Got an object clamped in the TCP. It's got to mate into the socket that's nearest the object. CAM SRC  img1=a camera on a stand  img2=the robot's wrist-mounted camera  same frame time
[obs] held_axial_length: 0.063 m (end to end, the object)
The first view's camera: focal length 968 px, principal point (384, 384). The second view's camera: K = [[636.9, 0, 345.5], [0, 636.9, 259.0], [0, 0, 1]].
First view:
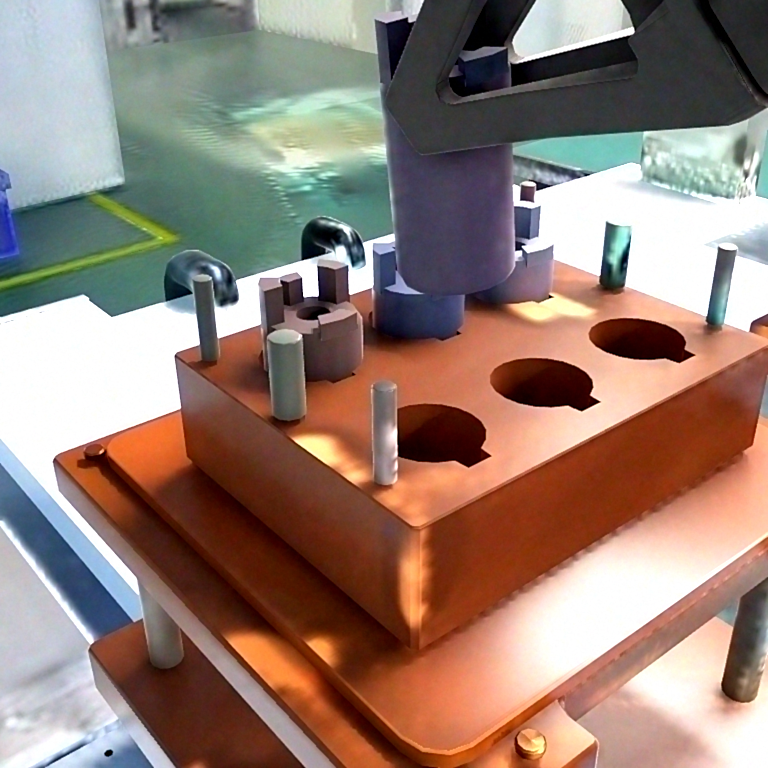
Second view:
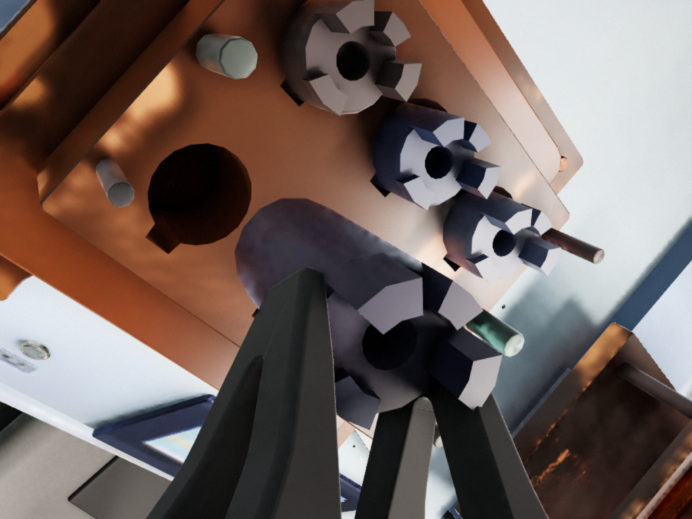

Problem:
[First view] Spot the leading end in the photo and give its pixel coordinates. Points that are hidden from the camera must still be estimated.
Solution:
(456, 270)

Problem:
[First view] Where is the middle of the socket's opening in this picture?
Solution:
(436, 434)

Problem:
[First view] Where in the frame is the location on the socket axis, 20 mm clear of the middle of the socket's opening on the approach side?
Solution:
(437, 366)

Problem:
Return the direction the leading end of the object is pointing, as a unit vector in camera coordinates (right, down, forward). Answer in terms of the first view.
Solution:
[0.09, 0.84, 0.54]

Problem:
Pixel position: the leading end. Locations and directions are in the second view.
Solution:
(293, 255)

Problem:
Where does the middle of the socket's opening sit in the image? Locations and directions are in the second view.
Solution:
(196, 201)

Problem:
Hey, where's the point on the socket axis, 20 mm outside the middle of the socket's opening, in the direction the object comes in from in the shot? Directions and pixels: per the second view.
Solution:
(215, 221)

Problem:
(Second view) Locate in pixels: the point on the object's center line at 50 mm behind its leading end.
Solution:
(383, 336)

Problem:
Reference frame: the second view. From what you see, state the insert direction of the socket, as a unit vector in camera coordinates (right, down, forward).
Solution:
[-0.43, -0.34, 0.84]

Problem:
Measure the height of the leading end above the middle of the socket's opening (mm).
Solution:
40.3 mm

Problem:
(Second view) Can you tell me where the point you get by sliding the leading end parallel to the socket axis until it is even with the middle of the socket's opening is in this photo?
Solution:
(243, 209)

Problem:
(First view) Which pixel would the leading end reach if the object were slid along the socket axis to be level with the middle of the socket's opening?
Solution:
(452, 409)

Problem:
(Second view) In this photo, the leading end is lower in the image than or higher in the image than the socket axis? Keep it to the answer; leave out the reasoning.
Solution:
Lower

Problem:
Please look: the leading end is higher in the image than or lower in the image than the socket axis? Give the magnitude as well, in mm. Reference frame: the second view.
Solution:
Lower, 4.1 mm

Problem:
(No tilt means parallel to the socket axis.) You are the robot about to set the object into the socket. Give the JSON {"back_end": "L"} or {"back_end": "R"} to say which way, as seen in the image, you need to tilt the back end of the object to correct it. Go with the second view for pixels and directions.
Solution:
{"back_end": "R"}

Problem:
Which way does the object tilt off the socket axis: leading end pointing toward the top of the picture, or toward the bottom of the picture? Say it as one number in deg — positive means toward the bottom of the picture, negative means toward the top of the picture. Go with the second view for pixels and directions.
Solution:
4

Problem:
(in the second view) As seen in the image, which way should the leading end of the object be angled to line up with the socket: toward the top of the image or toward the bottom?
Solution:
top

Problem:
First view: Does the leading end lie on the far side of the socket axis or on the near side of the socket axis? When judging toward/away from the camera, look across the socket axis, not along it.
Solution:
Far side

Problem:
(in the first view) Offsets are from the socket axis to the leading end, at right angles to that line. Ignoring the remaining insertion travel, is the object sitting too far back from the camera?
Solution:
Yes.
